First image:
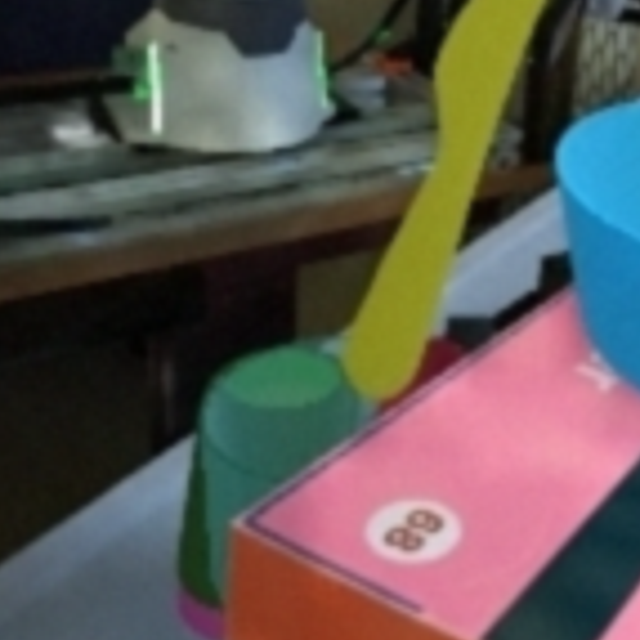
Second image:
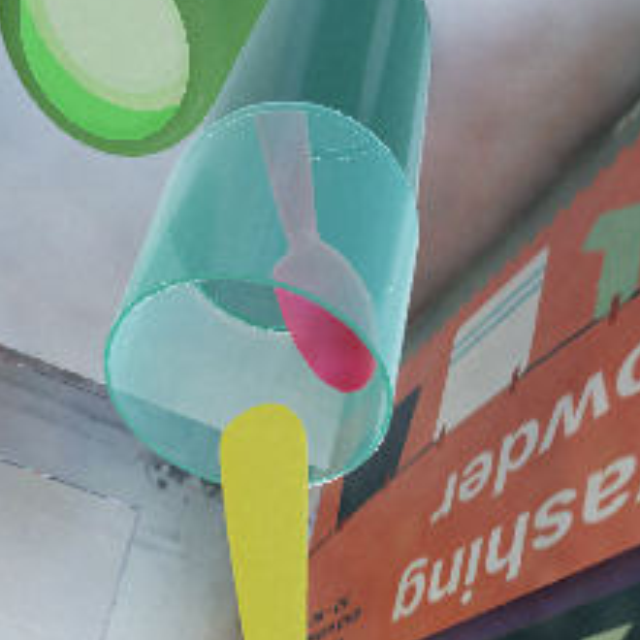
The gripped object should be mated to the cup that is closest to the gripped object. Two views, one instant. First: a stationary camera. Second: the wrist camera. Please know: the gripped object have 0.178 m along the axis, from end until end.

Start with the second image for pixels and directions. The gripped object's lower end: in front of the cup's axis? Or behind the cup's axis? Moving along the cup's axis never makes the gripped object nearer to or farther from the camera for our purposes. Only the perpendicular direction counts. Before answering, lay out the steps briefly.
The second image: leading end at (266, 405), cup at (243, 399)
The first image: leading end at (371, 399), cup at (346, 404)
Let g be the gap along the axis, d the offset away from the second image's camera, and s the offset to the right in the second image
s ≈ 7.2 mm
In the second image it looks -0.2 mm out along the axis: 0.77 g + 0.64 d - 0.01 s = -0.2
In the first image it looks 1.3 mm out along the axis: 0.83 g - 0.51 d - 0.23 s = 1.3
Solving: g = 2.0 mm, d = -2.6 mm
=> in front
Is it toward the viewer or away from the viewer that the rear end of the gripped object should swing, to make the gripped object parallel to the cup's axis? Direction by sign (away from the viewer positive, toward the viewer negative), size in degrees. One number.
11
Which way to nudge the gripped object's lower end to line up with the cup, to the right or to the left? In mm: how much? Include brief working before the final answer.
Leading end at (266, 405), cup at (243, 399)
Gap along the axis ≈ 2.0 mm
Pushed straight in, it lands at (268, 399)
Its miss has a component of 24.1 px to the right
Scale that way ≈ 3.35 px/mm
Offset = 24.1 / 3.35 = 7.2 mm
=> left, 7.2 mm
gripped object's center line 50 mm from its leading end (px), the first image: (419, 265)
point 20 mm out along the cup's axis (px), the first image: (349, 352)
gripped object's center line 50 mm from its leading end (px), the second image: (270, 538)
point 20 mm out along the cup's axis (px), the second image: (228, 456)
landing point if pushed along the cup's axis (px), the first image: (370, 404)
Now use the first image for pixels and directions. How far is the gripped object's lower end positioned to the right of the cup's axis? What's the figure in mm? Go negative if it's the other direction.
7.6
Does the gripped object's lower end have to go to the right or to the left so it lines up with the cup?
left
